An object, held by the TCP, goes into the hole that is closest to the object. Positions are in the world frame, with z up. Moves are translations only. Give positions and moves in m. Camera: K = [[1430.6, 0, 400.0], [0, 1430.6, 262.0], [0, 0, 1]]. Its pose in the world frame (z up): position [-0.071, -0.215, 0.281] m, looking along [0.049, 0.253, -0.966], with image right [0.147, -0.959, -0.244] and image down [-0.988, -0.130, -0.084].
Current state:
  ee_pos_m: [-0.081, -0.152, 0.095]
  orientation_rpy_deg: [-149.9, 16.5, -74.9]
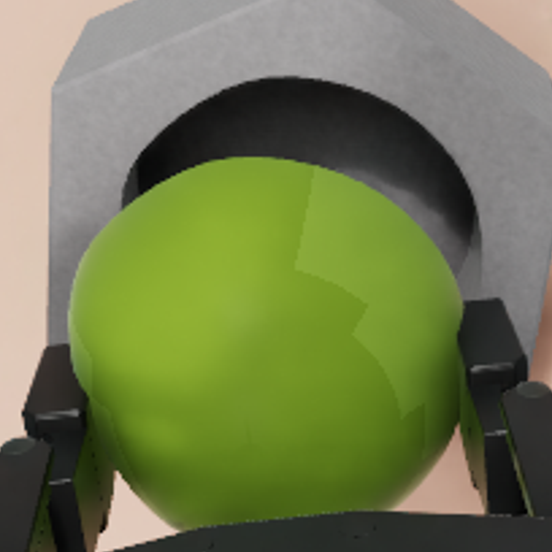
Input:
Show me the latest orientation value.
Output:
[-149.9, 16.5, -74.9]

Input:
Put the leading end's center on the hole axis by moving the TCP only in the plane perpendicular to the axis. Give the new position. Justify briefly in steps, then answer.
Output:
Now at [-0.081, -0.152, 0.095]
Move by [0.002, -0.003, 0.000]
x: -0.081 + 0.002 = -0.079
y: -0.152 - 0.003 = -0.155
z: 0.095 + 0.000 = 0.095
Final answer: [-0.079, -0.155, 0.095]
